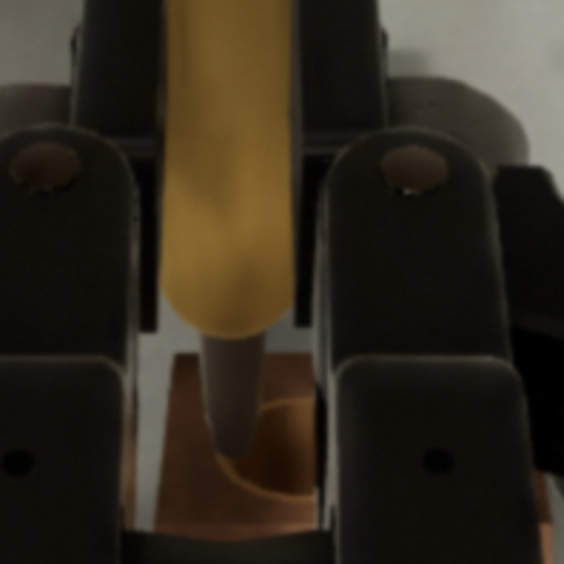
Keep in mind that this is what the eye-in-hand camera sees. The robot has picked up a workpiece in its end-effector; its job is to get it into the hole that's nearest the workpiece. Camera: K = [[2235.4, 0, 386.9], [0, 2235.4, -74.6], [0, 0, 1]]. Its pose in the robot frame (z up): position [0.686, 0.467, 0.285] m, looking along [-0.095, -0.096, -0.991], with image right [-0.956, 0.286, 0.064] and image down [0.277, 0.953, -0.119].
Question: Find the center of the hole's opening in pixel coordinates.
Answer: (308, 447)

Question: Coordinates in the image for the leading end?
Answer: (233, 448)

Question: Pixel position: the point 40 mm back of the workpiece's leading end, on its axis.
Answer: (228, 106)

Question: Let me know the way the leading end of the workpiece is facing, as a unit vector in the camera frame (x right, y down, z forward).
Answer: [-0.02, 0.90, 0.43]

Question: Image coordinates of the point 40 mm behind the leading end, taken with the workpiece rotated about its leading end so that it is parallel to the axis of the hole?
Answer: (231, 89)

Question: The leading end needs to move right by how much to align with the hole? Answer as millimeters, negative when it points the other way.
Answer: 7.6

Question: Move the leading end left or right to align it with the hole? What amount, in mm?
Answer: Right, 7.6 mm

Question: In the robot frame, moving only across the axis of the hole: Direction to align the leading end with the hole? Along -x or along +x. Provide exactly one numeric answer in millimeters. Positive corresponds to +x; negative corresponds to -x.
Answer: -7.5

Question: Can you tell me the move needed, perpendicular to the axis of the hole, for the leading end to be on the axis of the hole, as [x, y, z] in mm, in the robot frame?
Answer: [-7.5, 1.3, -1.5]

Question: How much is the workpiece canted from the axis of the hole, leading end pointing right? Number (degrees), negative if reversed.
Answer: 0

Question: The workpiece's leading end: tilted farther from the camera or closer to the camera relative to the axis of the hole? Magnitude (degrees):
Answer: Farther, 5°

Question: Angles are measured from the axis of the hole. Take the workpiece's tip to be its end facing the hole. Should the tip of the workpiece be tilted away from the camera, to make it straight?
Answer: No

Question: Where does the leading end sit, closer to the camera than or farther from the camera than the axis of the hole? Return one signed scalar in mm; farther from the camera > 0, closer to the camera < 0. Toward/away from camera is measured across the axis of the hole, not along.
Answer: -1.8

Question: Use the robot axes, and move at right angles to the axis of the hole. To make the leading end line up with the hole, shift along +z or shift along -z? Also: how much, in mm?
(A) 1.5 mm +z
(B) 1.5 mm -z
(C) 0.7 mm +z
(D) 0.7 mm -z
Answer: B

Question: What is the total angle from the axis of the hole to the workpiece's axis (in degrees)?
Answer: 5°
